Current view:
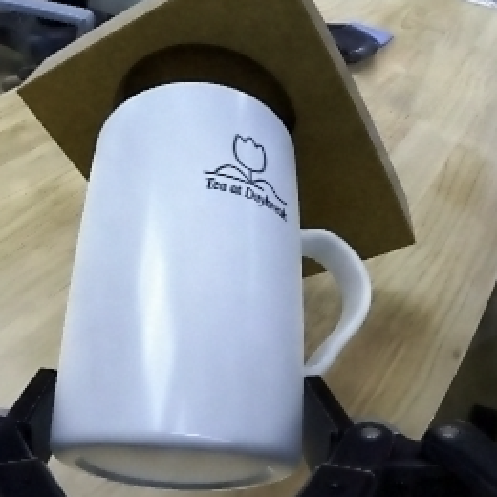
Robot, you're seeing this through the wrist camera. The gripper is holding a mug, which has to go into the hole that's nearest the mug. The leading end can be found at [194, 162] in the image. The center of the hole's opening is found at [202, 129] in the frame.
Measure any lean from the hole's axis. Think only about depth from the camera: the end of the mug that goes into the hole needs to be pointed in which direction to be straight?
Away from the camera
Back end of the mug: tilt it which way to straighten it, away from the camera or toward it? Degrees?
Toward the camera, 3°
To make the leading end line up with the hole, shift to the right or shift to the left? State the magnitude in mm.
1.2 mm left
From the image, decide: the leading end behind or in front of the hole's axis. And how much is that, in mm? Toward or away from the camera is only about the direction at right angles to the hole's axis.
0.6 mm behind
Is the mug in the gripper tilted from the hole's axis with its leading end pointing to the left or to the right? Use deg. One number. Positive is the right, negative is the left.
-9
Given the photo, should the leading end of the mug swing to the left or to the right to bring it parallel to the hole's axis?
Right
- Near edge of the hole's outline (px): [226, 46]
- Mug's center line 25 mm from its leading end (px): [192, 205]
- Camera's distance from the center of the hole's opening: 23.2 cm
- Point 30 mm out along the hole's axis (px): [190, 168]
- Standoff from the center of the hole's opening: 24.8 mm
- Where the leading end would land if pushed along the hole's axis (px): [204, 130]
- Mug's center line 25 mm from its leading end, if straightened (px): [183, 201]
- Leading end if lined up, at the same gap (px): [192, 161]
